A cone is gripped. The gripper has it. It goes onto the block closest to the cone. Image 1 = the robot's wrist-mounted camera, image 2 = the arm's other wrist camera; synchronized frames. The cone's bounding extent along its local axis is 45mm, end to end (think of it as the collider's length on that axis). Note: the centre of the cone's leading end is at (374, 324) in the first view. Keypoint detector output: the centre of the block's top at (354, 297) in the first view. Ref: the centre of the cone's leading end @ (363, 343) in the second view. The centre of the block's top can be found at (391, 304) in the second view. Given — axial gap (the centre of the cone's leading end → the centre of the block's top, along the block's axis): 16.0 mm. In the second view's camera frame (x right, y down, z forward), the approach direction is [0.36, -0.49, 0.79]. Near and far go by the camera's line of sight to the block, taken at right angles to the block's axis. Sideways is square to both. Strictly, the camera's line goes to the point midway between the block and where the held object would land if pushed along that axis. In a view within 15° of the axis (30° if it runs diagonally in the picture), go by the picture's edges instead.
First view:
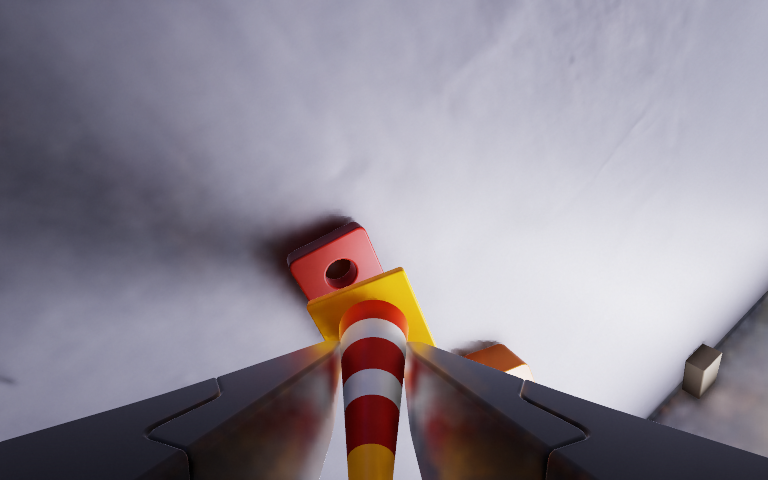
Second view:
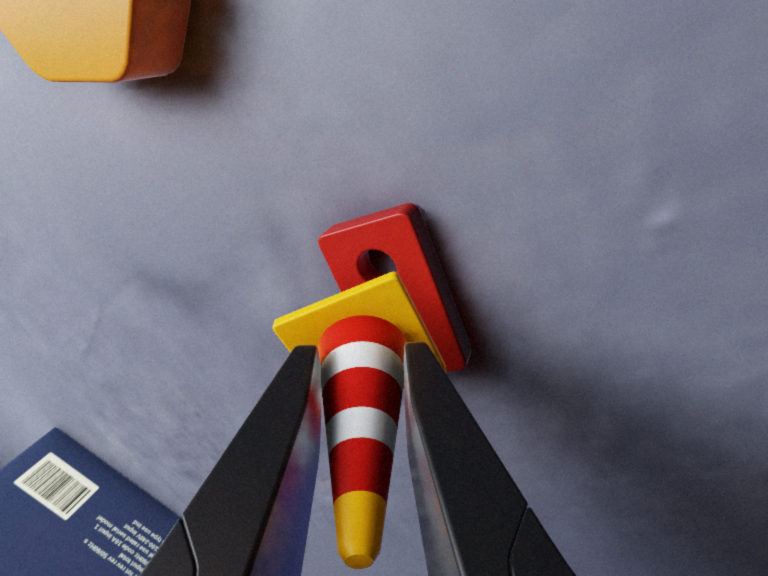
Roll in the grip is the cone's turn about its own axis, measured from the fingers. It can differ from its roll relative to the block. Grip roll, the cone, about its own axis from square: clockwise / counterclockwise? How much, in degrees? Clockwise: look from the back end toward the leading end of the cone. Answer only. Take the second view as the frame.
23.9° counterclockwise
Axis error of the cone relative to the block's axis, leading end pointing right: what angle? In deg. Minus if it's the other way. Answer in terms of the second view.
-20.4
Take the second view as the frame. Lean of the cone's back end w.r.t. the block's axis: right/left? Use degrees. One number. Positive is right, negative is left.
20.4
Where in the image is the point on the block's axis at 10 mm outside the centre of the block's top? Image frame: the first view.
(364, 313)
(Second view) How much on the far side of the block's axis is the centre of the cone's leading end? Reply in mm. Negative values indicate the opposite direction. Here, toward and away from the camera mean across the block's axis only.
0
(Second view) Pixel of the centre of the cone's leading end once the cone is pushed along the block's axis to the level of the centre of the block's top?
(389, 304)
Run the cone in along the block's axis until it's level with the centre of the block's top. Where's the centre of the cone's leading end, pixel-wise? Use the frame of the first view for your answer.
(356, 296)
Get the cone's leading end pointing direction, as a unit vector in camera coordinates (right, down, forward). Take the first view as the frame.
[-0.02, -0.32, 0.95]
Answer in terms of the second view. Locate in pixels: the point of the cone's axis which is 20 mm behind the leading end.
(361, 416)
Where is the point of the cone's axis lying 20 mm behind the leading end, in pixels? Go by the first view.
(372, 379)
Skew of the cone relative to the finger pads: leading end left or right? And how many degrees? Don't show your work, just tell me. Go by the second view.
0.1° left
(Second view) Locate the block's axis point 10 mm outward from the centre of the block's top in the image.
(376, 328)
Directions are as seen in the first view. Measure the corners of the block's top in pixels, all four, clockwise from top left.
(285, 266), (363, 224), (406, 320), (346, 359)
